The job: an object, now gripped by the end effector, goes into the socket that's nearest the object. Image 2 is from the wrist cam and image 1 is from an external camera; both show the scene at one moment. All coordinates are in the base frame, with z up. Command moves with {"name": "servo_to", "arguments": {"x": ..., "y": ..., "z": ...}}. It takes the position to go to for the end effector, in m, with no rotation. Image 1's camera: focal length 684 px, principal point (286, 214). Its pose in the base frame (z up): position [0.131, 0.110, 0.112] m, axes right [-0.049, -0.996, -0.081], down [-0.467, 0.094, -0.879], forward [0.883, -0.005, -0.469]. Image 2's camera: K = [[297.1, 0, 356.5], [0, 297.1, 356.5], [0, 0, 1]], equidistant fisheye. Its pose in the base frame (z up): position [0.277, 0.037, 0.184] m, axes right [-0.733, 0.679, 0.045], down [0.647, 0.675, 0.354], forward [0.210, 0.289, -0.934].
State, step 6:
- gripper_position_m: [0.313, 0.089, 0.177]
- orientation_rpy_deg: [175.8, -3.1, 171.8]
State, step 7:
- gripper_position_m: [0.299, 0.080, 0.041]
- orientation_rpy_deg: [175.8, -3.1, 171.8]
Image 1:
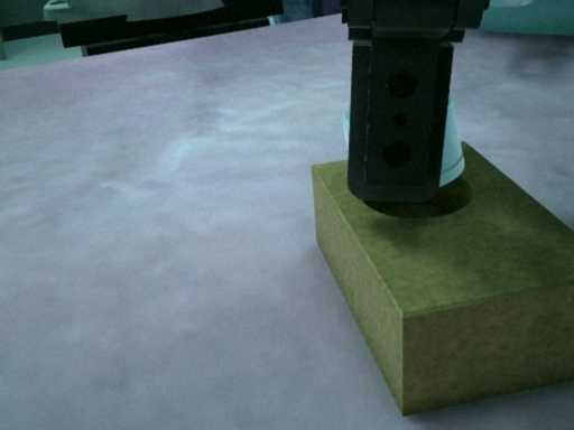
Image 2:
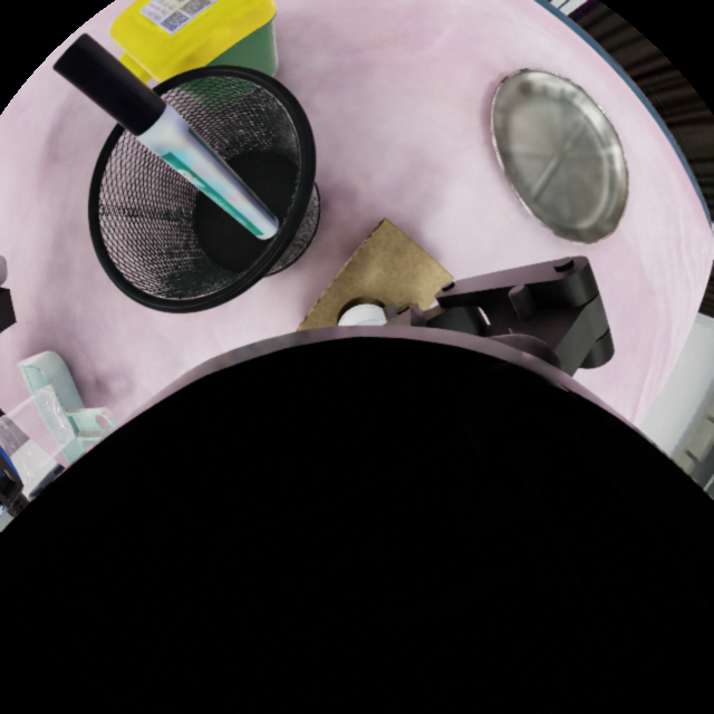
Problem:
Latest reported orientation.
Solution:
[175.8, -3.1, 171.8]
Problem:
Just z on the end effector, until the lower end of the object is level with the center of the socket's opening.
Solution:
{"name": "servo_to", "arguments": {"x": 0.299, "y": 0.080, "z": 0.036}}
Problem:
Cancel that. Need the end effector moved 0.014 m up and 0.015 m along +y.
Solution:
{"name": "servo_to", "arguments": {"x": 0.299, "y": 0.095, "z": 0.055}}
